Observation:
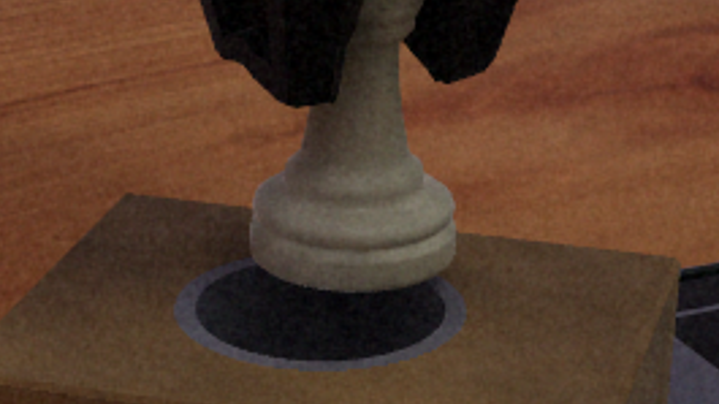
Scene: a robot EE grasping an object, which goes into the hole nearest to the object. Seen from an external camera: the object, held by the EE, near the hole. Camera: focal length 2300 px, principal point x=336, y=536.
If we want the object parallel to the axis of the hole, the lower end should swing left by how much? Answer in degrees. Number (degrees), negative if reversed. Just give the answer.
0
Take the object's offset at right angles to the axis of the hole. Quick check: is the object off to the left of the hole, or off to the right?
It's off to the right.
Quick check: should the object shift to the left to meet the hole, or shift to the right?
It should shift to the left.
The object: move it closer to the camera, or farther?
Closer
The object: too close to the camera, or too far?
Too far
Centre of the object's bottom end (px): x=352, y=252
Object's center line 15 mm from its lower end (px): x=356, y=86
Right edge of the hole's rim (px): x=445, y=308
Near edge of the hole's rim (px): x=318, y=361
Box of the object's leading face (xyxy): [249, 214, 455, 293]
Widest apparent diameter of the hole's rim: 249 px
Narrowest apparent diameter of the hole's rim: 103 px
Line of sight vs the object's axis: 68°
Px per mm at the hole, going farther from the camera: 4.8
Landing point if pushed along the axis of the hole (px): x=352, y=279
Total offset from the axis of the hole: 0.0067 m
